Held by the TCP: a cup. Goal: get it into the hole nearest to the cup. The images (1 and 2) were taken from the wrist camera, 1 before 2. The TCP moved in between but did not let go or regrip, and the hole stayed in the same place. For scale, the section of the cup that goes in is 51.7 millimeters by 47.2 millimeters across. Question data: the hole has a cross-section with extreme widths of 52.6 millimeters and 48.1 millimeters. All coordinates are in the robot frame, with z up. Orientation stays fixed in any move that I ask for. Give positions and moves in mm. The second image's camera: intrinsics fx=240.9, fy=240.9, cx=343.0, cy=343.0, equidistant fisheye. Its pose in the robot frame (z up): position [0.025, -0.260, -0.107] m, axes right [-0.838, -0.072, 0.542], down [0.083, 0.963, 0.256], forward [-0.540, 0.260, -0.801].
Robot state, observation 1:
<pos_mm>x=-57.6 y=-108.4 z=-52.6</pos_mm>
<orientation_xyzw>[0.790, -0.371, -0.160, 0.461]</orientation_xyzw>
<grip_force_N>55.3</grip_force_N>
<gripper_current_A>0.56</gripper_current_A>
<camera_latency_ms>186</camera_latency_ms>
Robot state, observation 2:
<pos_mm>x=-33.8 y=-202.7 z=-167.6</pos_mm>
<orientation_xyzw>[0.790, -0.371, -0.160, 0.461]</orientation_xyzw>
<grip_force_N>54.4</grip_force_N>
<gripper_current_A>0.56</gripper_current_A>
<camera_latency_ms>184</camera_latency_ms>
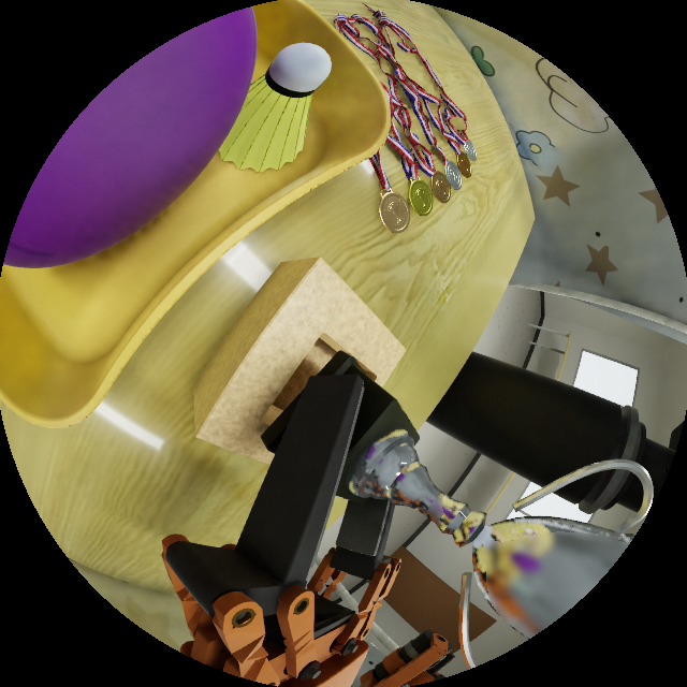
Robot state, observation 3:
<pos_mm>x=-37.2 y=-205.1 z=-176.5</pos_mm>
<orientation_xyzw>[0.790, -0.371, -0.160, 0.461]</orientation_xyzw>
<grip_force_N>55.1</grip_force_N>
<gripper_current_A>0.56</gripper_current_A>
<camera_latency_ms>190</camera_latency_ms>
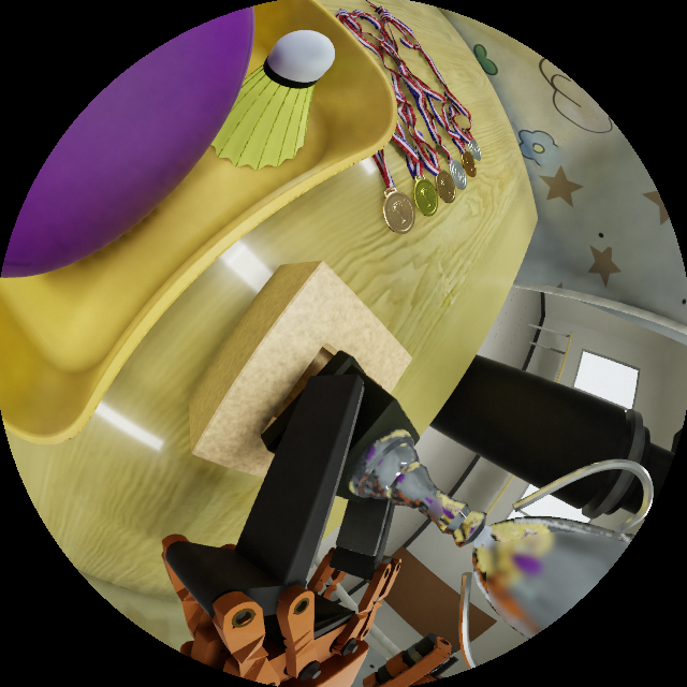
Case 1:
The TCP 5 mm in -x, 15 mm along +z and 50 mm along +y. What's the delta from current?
x=-5.0 y=50.0 z=15.0
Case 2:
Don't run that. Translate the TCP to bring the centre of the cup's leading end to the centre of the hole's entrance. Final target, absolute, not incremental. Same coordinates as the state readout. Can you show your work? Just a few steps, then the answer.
Now at x=-37.2 y=-205.1 z=-176.5
Move by x=-1.9 y=-1.4 z=-3.8
x: -37.2 - 1.9 = -39.1
y: -205.1 - 1.4 = -206.5
z: -176.5 - 3.8 = -180.3
=> x=-39.1 y=-206.5 z=-180.3
